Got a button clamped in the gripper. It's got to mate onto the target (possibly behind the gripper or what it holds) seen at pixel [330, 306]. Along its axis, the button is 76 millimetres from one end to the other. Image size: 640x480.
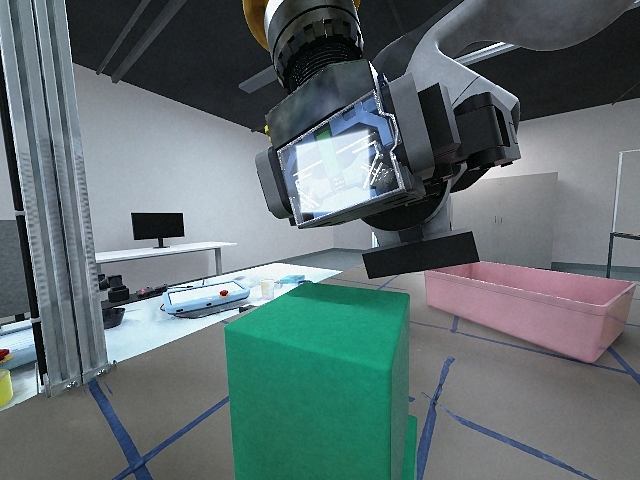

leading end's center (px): (362, 213)
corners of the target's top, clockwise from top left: (221, 325), (305, 281), (410, 292), (391, 368)
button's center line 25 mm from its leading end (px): (341, 137)
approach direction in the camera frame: [0.02, 1.00, 0.09]
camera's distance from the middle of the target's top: 8.1 cm
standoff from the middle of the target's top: 31 mm
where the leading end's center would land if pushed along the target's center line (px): (362, 310)
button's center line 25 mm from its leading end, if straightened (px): (361, 129)
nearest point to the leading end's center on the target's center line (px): (328, 214)
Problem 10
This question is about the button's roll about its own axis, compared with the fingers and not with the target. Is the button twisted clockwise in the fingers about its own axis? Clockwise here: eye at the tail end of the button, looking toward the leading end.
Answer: yes
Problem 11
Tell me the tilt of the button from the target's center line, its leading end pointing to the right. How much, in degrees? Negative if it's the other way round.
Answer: 14
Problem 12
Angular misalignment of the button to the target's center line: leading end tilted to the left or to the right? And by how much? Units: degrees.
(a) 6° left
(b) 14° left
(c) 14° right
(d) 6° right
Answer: c
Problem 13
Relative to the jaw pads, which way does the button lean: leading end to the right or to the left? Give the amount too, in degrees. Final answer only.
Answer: right, 1°
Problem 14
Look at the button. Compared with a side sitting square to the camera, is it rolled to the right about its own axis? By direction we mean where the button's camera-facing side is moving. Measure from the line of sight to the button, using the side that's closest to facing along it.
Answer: no
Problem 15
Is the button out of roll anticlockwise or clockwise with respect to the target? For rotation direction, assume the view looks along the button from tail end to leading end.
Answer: clockwise
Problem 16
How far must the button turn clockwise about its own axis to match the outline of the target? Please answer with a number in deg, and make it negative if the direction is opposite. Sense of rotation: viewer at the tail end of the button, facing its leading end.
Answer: -7
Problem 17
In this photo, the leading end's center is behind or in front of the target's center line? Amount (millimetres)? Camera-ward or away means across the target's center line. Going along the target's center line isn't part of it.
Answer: in front, 3 mm
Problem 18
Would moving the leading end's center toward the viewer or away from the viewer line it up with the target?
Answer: away
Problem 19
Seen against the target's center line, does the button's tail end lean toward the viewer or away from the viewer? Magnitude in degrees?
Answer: away, 6°
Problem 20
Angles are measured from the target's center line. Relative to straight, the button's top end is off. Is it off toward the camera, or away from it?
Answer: away
